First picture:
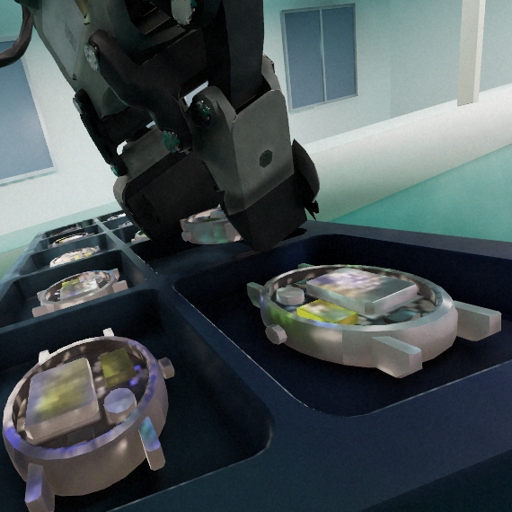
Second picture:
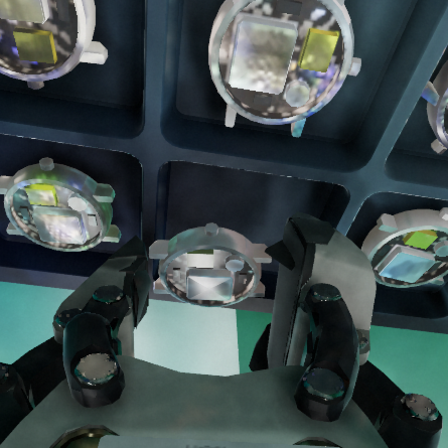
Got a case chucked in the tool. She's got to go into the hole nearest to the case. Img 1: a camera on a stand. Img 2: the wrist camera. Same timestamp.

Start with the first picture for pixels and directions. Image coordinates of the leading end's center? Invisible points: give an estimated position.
(227, 233)

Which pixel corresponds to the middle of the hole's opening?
(201, 240)

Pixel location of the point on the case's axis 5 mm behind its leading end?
(226, 222)

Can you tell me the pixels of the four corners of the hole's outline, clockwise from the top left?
(127, 246), (225, 217), (314, 230), (162, 277)

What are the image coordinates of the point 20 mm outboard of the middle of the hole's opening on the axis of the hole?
(194, 200)

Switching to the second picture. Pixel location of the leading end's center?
(210, 258)

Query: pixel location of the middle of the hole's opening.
(240, 242)

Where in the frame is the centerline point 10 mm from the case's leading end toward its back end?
(209, 279)

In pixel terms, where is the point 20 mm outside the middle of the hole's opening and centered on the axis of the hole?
(240, 285)

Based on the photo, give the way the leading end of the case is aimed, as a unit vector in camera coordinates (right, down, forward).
[0.01, -0.78, 0.63]

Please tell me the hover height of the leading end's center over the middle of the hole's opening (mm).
2.6 mm

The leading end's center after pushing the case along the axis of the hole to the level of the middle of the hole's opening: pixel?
(210, 253)

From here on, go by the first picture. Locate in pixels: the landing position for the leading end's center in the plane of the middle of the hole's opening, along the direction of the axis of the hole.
(228, 238)

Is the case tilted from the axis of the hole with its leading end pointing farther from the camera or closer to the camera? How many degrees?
Closer, 1°

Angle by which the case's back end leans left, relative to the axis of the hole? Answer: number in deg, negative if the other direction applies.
1

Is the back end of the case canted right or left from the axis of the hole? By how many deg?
Left, 1°

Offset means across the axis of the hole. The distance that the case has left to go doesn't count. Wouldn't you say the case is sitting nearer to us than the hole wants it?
Yes

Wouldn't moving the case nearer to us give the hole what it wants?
No

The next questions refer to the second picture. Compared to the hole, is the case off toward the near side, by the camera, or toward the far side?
Toward the far side, 6.8 mm.

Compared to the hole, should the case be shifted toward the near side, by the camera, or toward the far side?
Toward the near side, 6.8 mm.
